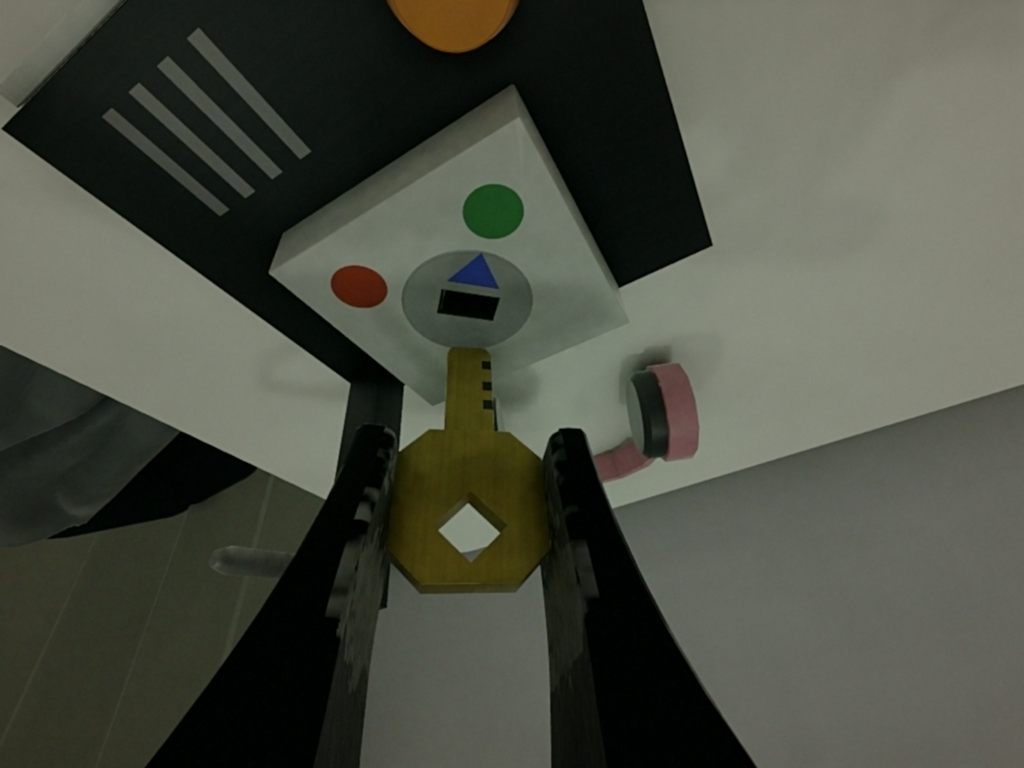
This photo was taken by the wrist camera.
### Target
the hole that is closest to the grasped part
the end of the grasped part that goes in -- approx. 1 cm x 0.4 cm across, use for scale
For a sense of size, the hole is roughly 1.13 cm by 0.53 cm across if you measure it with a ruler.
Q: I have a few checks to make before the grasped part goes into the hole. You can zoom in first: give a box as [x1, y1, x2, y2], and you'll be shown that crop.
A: [320, 180, 620, 480]
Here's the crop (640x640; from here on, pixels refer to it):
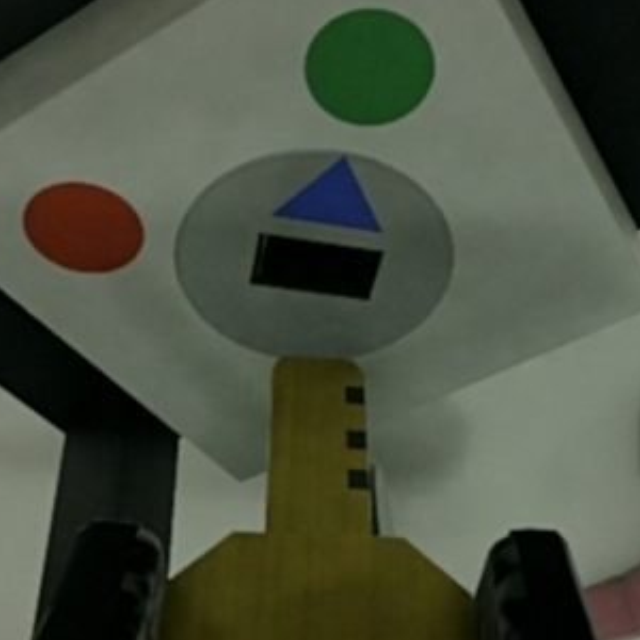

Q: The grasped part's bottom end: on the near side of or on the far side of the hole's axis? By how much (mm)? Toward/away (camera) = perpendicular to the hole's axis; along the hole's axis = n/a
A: far side, 7.9 mm

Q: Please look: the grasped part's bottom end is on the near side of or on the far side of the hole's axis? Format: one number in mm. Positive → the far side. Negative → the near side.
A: 7.9

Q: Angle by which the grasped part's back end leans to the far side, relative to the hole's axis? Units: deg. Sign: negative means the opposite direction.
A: 0.0

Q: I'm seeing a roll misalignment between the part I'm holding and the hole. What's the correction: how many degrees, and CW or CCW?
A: 5.9° CW
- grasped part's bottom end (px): (316, 362)
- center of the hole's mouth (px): (316, 267)
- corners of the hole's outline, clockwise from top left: (264, 237), (377, 254), (364, 295), (255, 280)
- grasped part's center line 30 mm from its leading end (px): (318, 601)
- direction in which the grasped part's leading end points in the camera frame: [-0.06, -0.77, 0.63]
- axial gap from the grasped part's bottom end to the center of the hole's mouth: 6.5 mm
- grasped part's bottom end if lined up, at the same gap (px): (317, 309)
